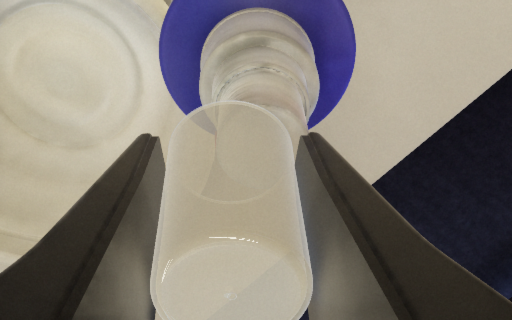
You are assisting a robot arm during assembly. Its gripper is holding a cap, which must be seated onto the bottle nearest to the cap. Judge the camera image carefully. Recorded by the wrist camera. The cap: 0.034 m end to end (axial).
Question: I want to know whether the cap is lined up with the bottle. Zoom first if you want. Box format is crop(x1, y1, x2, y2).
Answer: crop(80, 40, 360, 320)
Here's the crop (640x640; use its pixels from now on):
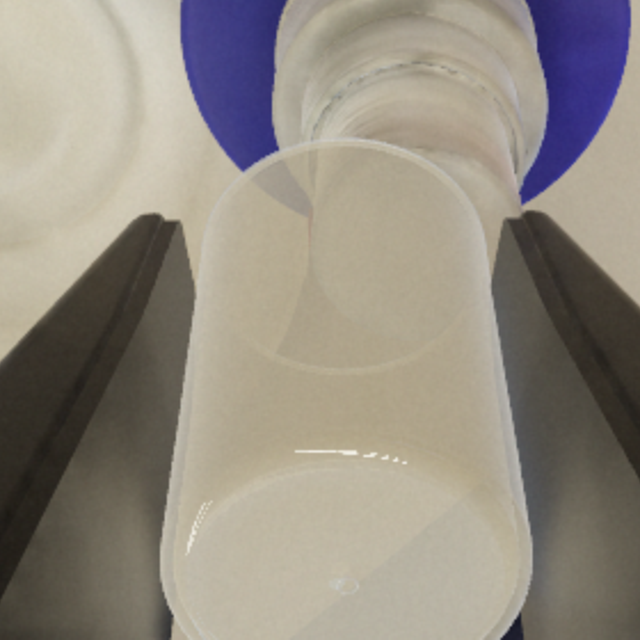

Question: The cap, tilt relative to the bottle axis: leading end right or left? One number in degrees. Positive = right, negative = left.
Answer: -1

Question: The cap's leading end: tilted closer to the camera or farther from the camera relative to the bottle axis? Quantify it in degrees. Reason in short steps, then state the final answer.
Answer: If it were straight, the cap would be seen about 28° from end-on
It's seen about 34° from end-on
Its tail end leans 34 - 28 = 6° farther from the camera, so its leading end points closer to the camera
=> closer, 6 degrees

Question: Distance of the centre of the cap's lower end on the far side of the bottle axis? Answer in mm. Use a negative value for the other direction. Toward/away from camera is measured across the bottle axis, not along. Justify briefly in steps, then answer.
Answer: Leading end at (344, 262), bottle at (419, 252)
Gap along the axis ≈ 1.6 mm
Pushed straight on, it lands at (344, 252)
Its miss has a component of 2.3 px closer to the camera
Scale that way ≈ 11.13 px/mm
Offset = 2.3 / 11.13 = 0.2 mm
=> -0.2

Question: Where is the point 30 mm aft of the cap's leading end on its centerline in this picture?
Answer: (347, 540)

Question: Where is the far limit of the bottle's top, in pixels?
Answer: (421, 346)

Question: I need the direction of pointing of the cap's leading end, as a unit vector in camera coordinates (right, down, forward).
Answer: [-0.04, -0.56, 0.83]

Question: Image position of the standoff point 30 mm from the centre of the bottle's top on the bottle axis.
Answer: (439, 488)

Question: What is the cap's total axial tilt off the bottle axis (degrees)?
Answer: 5 degrees
